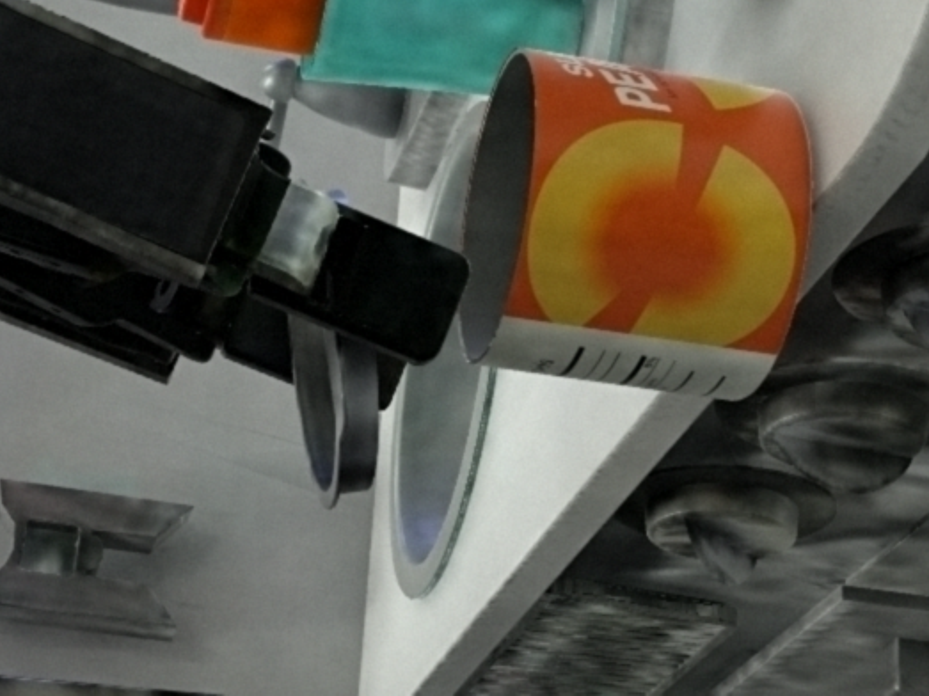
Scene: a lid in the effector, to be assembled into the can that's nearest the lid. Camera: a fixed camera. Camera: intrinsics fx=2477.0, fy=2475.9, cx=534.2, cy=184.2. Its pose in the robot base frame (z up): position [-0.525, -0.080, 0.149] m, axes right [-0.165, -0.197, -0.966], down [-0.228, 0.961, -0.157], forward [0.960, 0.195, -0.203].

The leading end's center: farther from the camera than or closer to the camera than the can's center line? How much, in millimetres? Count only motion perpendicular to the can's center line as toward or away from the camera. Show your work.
Leading end at (350, 339), can at (497, 205)
Gap along the axis ≈ 24.0 mm
Pushed straight in, it lands at (468, 356)
Its miss has a component of 5.7 px farther from the camera
Scale that way ≈ 0.95 px/mm
Offset = 5.7 / 0.95 = 6.0 mm
Answer: 6.0 mm farther

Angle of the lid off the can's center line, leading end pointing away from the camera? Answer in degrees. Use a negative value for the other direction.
1

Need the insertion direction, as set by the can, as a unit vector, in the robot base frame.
[0.00, 0.00, -1.00]

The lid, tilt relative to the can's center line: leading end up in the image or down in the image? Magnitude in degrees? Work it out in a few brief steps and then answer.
Leading end at (350, 339)
10 mm back along its center line: (300, 344)
If it were straight, that would be at (301, 332)
The difference has a component of 12.1 px down in the image
At about 5.06 px/mm, that's 12.1 / 5.06 = 2.4 mm
Its tail end leans asin(2.4 / 10) = 14° that way, so its leading end points up in the image
Answer: 14 degrees up

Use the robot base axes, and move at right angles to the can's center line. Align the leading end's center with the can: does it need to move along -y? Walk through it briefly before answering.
Move down in the image ≈ -30.7 mm, along [-0.24, 0.97, 0.00]
Move farther from the camera ≈ -6.0 mm, along [0.97, 0.24, 0.00]
y: -30.7 × 0.97 + -6.0 × 0.24 = -31.2 mm
Answer: Yes

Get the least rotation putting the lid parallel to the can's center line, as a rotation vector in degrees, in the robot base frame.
[13, 4, 0]

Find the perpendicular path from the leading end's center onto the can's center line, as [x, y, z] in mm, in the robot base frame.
[1.6, -31.3, 0.0]

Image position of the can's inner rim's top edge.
(520, 52)

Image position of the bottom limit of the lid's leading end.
(363, 489)

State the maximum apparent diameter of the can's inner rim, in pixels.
309

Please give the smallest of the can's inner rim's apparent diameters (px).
59

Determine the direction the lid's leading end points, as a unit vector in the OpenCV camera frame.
[0.97, -0.08, 0.23]

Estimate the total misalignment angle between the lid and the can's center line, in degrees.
14
